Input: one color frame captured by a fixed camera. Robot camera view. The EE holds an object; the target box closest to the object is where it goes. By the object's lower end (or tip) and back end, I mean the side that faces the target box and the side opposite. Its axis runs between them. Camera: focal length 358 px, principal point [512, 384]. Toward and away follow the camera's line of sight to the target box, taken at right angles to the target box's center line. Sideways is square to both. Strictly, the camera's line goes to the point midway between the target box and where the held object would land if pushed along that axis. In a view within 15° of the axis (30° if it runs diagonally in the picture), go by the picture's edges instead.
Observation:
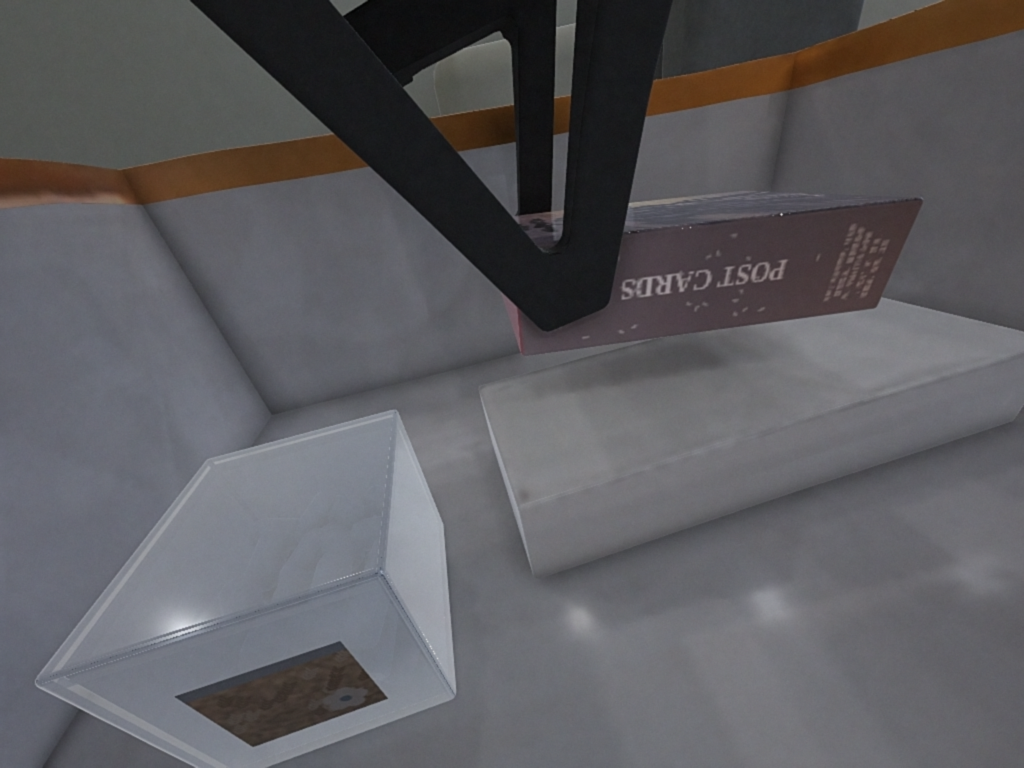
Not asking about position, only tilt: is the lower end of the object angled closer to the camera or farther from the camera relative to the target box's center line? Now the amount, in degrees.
Closer, 2°
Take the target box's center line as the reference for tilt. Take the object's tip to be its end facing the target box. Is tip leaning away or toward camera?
toward
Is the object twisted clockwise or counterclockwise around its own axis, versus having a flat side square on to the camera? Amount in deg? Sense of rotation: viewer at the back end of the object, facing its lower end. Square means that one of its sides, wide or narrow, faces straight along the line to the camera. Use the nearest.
Counterclockwise, 27°
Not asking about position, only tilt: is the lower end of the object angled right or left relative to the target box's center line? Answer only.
Left
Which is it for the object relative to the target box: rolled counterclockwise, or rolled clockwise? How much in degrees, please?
Clockwise, 7°
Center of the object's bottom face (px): [650, 299]
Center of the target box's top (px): [731, 364]
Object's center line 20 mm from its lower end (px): [658, 223]
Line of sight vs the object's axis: 72°
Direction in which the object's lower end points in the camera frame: [0.09, 0.86, 0.51]
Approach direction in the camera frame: [0.17, 0.85, 0.50]
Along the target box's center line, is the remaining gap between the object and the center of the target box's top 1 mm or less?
No
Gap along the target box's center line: 21.7 mm
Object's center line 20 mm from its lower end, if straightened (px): [653, 224]
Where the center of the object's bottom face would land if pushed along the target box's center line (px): [648, 365]
